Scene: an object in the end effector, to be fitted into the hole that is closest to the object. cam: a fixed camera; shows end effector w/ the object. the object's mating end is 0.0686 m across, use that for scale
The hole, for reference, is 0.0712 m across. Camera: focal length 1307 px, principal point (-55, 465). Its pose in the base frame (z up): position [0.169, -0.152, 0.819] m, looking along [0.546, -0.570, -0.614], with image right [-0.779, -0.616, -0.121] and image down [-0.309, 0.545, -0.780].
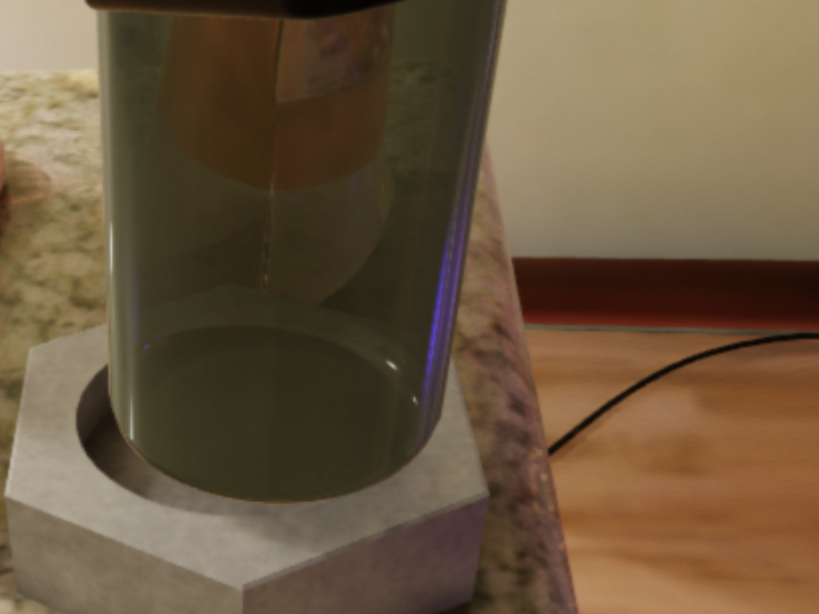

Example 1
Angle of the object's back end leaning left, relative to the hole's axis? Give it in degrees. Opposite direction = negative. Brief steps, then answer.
Lower end at (270, 417)
50 mm back along its center line: (282, 209)
If it were straight, that would be at (278, 209)
The difference has a component of 4.3 px right
At about 5.34 px/mm, that's 4.3 / 5.34 = 0.8 mm
Its back end leans asin(0.8 / 50) = 1° that way, so its lower end points left
Final answer: -1
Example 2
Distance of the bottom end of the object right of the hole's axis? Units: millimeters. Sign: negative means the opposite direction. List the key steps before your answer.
Lower end at (270, 417), hole at (235, 412)
Gap along the axis ≈ 3.7 mm
Pushed straight in, it lands at (269, 430)
Its miss has a component of 34.8 px right
Scale that way ≈ 4.65 px/mm
Offset = 34.8 / 4.65 = 7.5 mm
Final answer: +7.5
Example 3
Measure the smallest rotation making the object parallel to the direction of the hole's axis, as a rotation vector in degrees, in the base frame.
[0, 1, 0]
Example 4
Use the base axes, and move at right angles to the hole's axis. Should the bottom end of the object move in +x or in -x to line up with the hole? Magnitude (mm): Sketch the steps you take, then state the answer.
Move right ≈ -7.5 mm, along [-0.89, -0.45, 0.00]
Move away from the camera ≈ 6.7 mm, along [0.45, -0.89, 0.00]
x: -7.5 × -0.89 + 6.7 × 0.45 = 9.7 mm
Final answer: 9.7 mm +x
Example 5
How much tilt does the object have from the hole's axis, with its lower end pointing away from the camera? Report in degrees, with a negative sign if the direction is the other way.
0
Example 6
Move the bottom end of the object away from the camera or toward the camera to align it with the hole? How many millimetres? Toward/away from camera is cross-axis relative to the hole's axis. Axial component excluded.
6.7 mm away
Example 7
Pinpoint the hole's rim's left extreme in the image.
(76, 409)
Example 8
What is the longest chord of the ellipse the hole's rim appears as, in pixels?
327
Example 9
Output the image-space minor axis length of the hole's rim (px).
191
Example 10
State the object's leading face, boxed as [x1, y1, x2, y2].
[127, 339, 419, 509]
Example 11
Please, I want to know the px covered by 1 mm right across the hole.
4.6
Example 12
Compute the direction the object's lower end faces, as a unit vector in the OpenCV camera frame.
[0.11, 0.78, 0.62]
